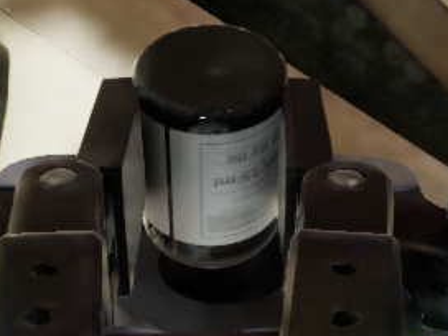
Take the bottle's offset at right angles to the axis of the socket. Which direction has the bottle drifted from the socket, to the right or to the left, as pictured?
It has drifted to the left.

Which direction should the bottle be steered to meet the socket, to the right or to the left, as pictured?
It should be steered to the right.

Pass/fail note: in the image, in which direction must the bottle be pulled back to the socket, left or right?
Right

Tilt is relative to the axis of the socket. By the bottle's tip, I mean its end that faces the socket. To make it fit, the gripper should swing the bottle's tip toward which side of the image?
Right

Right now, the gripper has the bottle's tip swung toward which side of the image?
Left

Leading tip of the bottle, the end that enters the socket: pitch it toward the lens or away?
Toward the lens

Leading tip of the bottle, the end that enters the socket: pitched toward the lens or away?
Away

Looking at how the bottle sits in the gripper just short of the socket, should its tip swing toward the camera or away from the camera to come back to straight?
Its tip should swing 12° toward the camera.
